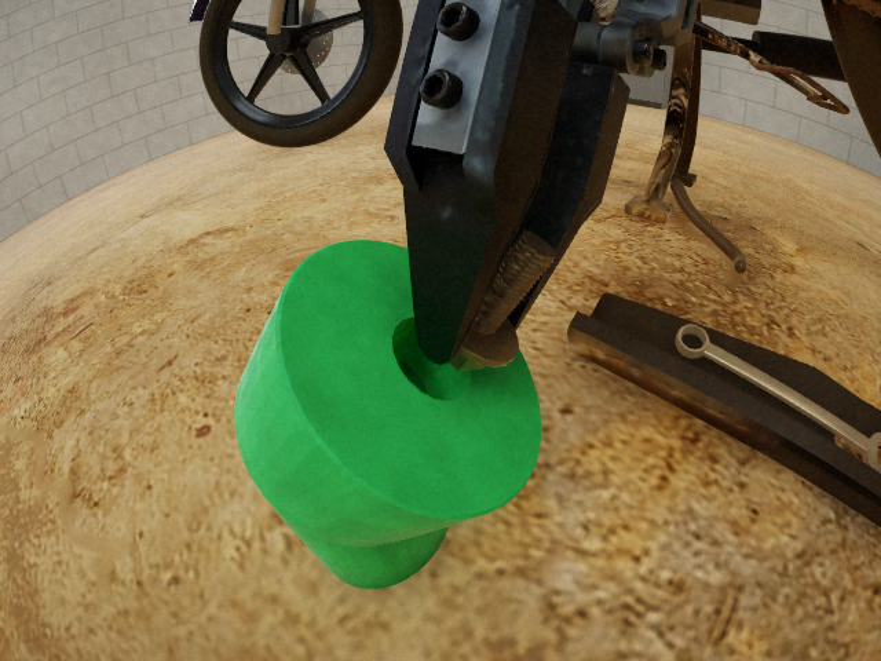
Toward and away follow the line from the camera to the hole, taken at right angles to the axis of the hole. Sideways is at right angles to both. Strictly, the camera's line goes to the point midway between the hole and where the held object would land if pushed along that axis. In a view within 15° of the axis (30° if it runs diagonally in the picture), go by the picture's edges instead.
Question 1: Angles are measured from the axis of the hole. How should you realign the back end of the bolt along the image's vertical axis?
Tilt it down
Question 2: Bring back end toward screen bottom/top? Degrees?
Toward screen bottom, 9°
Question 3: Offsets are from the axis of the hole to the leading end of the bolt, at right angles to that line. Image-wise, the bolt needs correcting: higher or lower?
Higher
